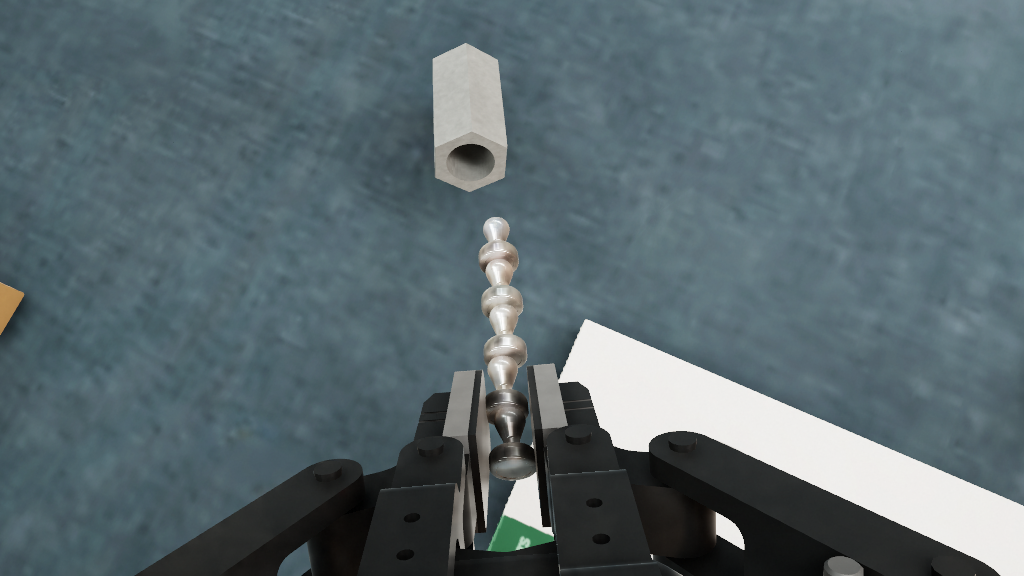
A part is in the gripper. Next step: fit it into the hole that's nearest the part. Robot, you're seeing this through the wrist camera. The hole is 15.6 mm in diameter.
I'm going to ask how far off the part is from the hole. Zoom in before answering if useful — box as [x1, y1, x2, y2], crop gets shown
[390, 110, 630, 350]
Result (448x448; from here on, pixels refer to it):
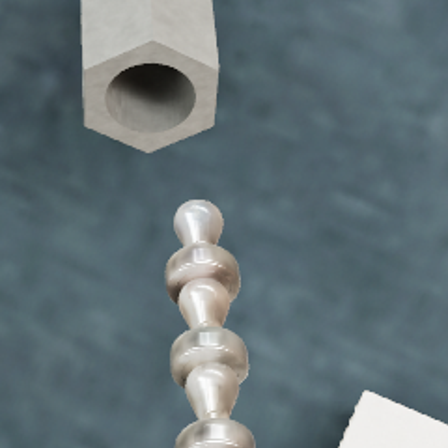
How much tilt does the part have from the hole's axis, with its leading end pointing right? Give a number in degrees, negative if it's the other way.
1
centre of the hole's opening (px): (150, 98)
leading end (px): (197, 211)
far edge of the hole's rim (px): (153, 132)
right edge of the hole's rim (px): (196, 95)
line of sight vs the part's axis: 46 degrees
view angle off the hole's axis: 42 degrees
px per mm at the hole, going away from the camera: 4.5
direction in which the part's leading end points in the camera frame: [-0.06, -0.78, 0.63]
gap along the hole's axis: 26.5 mm
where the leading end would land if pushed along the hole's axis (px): (187, 96)
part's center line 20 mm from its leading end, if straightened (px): (206, 309)
